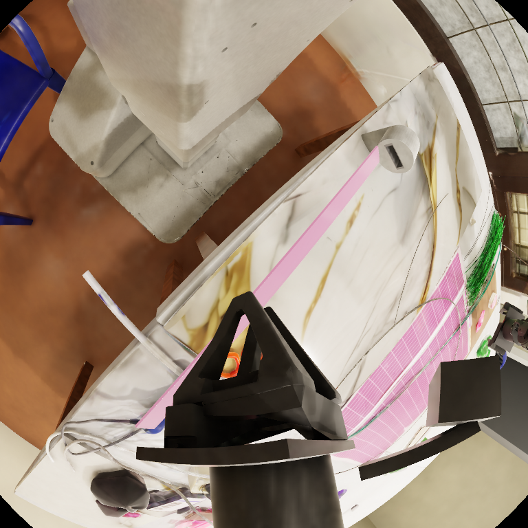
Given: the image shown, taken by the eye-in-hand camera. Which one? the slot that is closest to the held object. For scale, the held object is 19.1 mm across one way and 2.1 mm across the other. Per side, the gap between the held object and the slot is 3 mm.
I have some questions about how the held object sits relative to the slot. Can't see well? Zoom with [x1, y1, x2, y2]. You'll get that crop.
[330, 100, 430, 200]
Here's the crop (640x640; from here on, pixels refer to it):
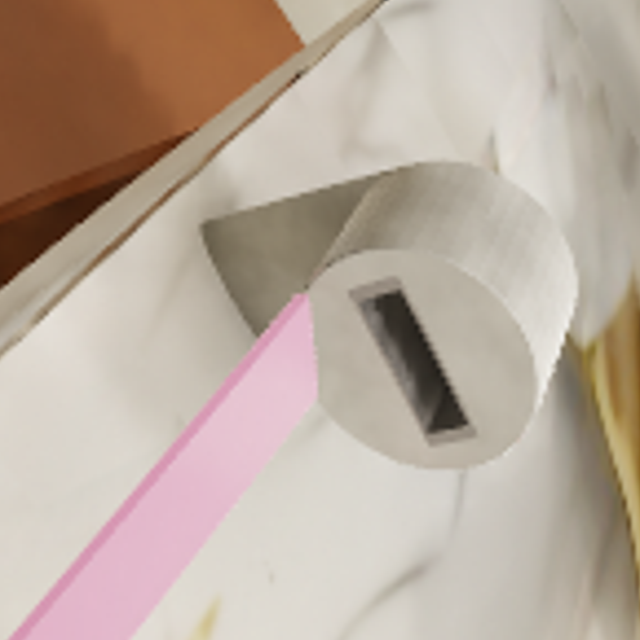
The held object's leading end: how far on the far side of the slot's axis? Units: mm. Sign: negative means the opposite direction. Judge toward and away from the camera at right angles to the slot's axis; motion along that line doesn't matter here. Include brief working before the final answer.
Leading end at [309, 344], slot at [414, 363]
Gap along the axis ≈ 5.2 mm
Pushed straight in, it lands at [318, 328]
Its miss has a component of 20.6 px farther from the camera
Scale that way ≈ 4.98 px/mm
Offset = 20.6 / 4.98 = 4.1 mm
Final answer: +4.1
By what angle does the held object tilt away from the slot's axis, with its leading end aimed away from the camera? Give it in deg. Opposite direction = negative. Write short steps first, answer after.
Leading end at [309, 344]
50 mm back along its center line: [169, 520]
If it were straight, that would be at [198, 520]
The difference has a component of 16.2 px farther from the camera
At about 5.2 px/mm, that's 16.2 / 5.2 = 3.1 mm
Its back end leans asin(3.1 / 50) = 4° that way, so its leading end points closer to the camera
Final answer: -4
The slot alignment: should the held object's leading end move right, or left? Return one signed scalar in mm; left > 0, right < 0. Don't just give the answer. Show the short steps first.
Leading end at [309, 344], slot at [414, 363]
Gap along the axis ≈ 5.2 mm
Pushed straight in, it lands at [318, 328]
Its miss has a component of 100.8 px left
Scale that way ≈ 6.45 px/mm
Offset = 100.8 / 6.45 = 15.6 mm
Final answer: -15.6
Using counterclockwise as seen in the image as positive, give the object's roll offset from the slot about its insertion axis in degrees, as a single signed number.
-26
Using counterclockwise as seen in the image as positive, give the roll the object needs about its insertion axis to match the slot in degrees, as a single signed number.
26
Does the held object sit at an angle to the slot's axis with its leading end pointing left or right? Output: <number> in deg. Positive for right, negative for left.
+4
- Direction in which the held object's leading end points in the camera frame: [0.64, -0.73, 0.23]
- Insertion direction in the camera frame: [0.58, -0.75, 0.30]
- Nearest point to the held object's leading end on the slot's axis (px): [406, 379]
